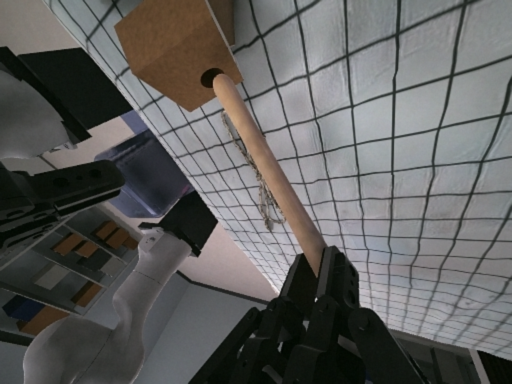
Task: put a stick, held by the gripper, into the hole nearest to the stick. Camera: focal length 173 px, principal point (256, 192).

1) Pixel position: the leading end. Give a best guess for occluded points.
(219, 80)
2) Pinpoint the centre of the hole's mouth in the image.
(212, 78)
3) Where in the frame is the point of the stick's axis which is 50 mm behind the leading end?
(248, 130)
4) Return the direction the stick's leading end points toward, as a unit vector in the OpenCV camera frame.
[-0.47, -0.87, 0.12]
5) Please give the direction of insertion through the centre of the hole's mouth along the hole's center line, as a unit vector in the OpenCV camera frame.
[-0.38, -0.92, 0.04]
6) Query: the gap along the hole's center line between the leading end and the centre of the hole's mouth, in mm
15 mm
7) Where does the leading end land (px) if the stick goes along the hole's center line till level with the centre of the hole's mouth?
(213, 64)
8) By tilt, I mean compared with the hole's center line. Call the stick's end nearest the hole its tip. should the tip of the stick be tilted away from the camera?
no
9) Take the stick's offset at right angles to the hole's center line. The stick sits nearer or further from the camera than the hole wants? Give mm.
Nearer, 14 mm.
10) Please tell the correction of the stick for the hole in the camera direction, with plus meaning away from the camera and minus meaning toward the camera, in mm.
+14 mm
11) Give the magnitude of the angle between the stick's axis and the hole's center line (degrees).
7°
